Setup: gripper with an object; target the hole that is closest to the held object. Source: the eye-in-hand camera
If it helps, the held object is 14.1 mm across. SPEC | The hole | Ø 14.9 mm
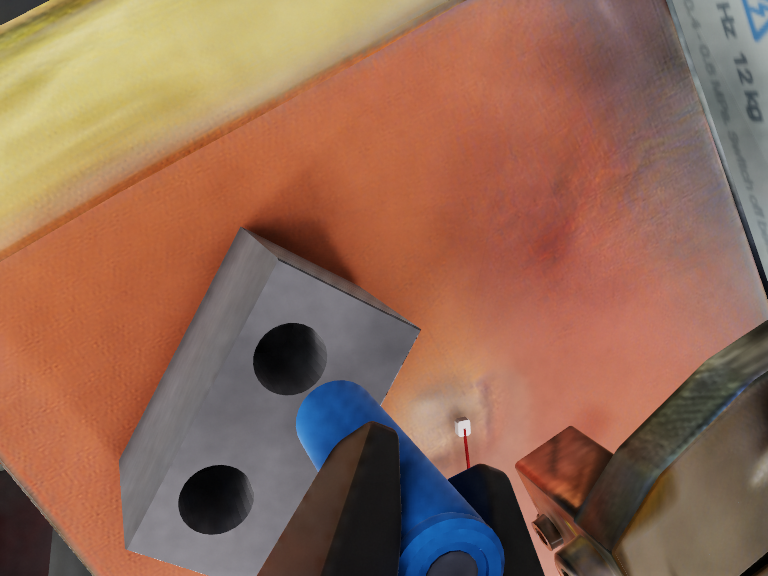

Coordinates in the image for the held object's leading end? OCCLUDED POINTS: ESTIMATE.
x=335, y=417
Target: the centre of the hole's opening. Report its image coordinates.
x=290, y=359
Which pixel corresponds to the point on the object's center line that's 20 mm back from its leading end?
x=371, y=467
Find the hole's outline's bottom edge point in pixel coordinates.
x=291, y=395
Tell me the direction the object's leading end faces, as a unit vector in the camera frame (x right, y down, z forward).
[-0.33, -0.23, 0.92]
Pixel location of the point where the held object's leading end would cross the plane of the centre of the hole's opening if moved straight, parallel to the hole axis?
x=300, y=371
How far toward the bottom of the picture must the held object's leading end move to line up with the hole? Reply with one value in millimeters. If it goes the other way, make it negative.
-2.8
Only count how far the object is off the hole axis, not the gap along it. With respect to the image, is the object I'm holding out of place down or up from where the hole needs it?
down
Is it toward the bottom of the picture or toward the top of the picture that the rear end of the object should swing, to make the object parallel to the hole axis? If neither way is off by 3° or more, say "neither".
neither
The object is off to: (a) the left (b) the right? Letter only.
b
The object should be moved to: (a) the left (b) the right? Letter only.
a
